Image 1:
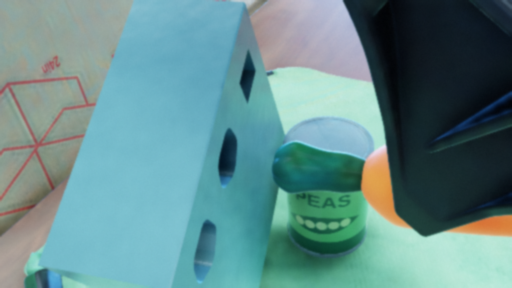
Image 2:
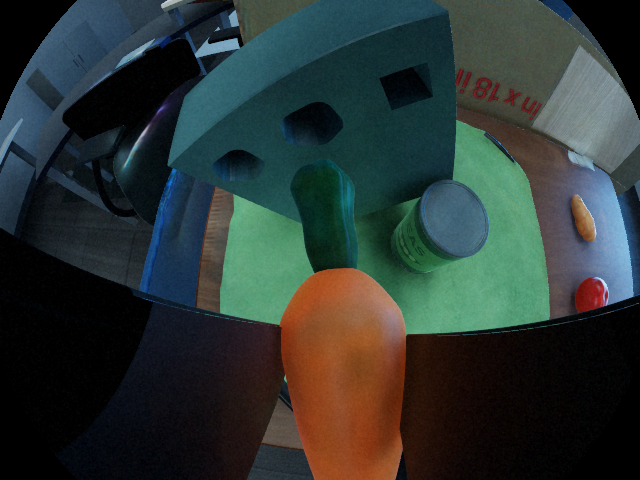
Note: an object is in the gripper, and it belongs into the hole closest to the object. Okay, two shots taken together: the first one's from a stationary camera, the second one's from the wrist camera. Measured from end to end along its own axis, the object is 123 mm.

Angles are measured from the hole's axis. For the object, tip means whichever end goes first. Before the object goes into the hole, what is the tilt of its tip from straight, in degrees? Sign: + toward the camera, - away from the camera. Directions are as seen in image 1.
-3°
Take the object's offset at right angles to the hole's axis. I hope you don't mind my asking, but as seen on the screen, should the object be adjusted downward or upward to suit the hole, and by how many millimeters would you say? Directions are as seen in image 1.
Upward, 1 mm
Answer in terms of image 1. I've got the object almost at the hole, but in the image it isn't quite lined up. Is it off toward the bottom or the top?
bottom
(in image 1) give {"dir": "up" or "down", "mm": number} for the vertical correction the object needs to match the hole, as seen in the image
{"dir": "up", "mm": 1}
